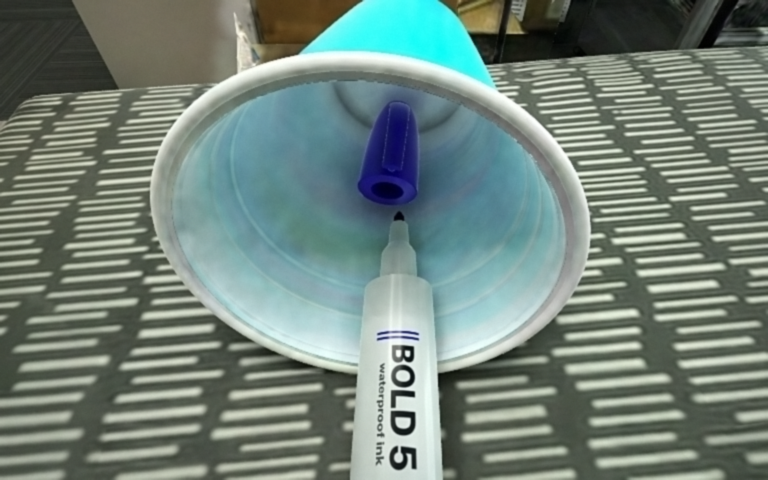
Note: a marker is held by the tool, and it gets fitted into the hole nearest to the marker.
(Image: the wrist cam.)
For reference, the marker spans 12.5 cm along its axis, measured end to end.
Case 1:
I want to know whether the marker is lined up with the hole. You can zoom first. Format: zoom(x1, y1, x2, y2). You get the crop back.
zoom(330, 120, 480, 270)
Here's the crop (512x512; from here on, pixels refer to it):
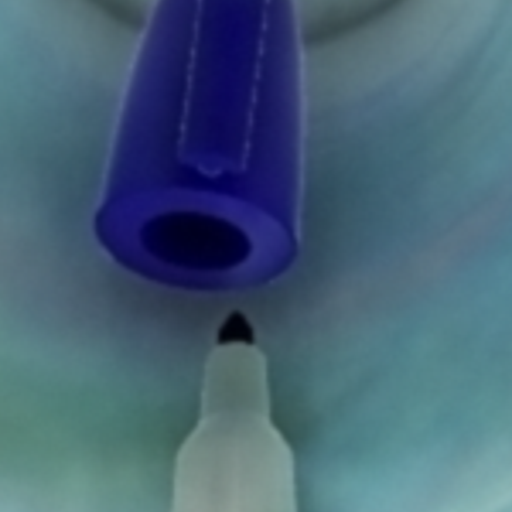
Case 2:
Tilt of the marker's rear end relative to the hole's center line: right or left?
right
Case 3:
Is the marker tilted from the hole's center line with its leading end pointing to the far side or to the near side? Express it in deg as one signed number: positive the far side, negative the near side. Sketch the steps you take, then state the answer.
Leading end at [236, 312]
20 mm back along its center line: [235, 439]
If it were straight, that would be at [220, 461]
The difference has a component of 21.1 px to the near side
At about 5.91 px/mm, that's 21.1 / 5.91 = 3.6 mm
Its rear end leans asin(3.6 / 20) = 10° that way, so its leading end points to the far side
Final answer: 10
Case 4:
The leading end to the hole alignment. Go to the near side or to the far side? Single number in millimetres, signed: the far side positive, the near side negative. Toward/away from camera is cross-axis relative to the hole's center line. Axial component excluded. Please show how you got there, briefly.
Leading end at [236, 312], hole at [196, 240]
Gap along the axis ≈ 7.4 mm
Pushed straight in, it lands at [241, 263]
Its miss has a component of 17.3 px to the far side
Scale that way ≈ 6.24 px/mm
Offset = 17.3 / 6.24 = 2.8 mm
Final answer: -2.8
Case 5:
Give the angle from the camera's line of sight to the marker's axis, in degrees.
39 deg
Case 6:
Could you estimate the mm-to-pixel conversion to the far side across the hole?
6.3
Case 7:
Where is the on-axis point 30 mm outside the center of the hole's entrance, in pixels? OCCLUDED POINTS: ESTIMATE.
[167, 461]
